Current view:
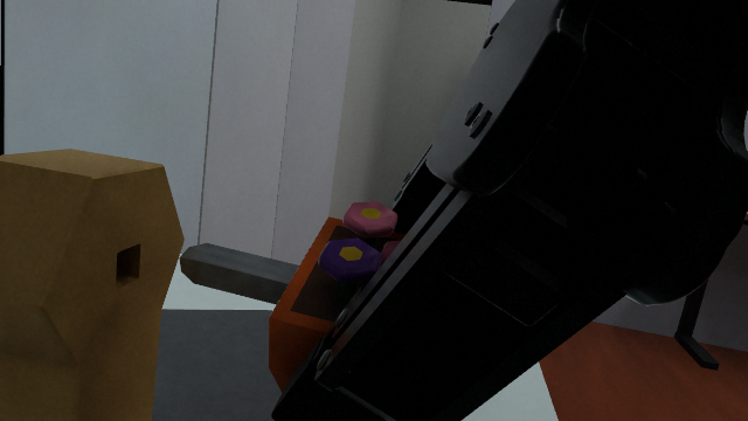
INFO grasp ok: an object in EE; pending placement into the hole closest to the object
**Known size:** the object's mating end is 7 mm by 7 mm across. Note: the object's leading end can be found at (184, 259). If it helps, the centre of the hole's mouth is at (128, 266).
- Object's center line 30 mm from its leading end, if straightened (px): (311, 283)

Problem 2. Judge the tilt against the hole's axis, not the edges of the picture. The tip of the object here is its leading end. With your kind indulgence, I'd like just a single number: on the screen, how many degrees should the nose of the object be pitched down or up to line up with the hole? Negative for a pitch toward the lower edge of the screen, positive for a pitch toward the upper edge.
-3°

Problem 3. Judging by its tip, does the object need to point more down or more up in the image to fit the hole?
down

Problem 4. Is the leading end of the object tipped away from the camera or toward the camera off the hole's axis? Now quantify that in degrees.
0°

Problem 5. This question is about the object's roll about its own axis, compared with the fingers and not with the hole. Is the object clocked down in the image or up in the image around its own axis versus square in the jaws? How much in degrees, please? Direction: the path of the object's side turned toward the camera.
Down, 6°

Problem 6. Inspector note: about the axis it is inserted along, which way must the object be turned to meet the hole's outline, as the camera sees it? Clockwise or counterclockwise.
clockwise
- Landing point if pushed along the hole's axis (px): (142, 251)

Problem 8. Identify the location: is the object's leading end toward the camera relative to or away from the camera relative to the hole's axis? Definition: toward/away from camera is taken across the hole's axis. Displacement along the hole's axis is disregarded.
Away

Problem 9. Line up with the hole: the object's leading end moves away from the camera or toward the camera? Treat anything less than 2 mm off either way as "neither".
Toward
